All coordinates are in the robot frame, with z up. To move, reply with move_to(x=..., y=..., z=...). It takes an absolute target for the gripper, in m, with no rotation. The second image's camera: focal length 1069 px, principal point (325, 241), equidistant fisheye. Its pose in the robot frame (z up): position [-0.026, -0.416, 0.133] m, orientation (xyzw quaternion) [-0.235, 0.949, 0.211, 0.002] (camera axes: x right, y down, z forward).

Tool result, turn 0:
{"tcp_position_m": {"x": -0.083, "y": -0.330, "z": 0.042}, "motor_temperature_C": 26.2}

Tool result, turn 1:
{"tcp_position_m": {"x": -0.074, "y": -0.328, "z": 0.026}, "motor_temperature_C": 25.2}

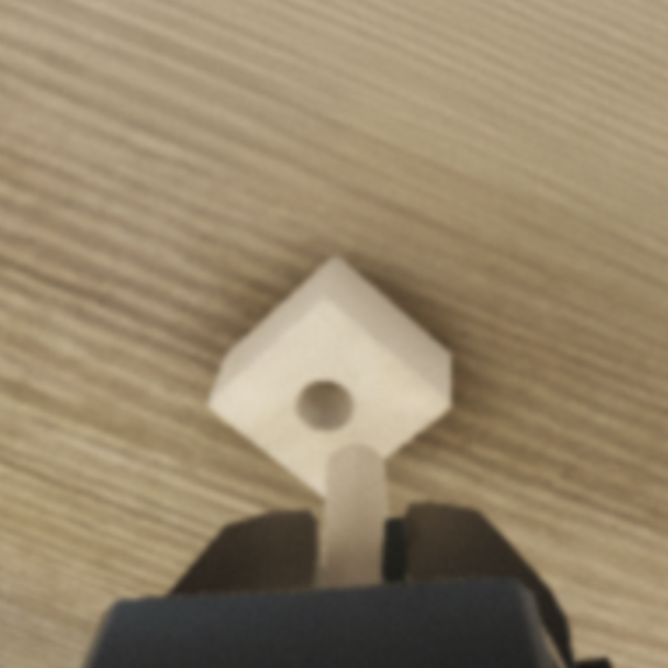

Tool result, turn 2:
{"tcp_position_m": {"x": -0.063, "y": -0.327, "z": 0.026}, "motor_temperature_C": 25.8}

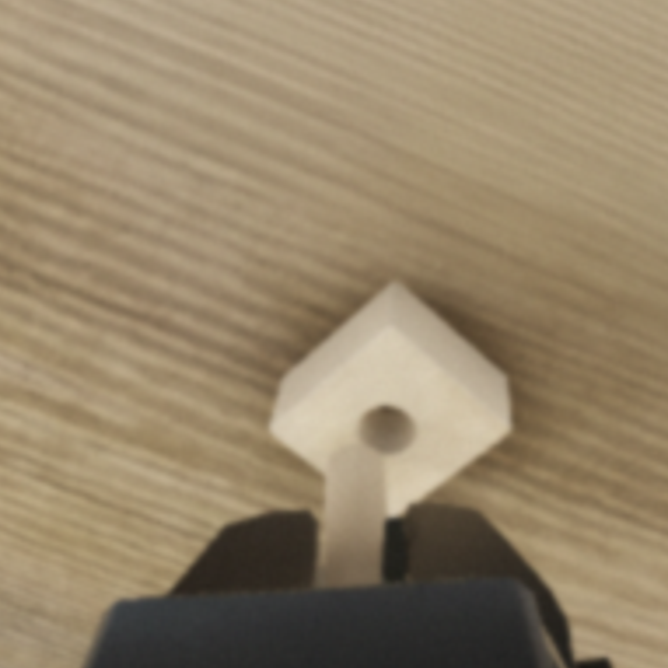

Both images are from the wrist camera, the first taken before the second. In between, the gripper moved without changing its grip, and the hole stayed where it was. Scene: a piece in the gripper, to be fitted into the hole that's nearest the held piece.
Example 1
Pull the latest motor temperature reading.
25.8 C
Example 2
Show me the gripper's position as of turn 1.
{"x": -0.074, "y": -0.328, "z": 0.026}
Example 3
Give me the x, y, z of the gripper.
{"x": -0.063, "y": -0.327, "z": 0.026}
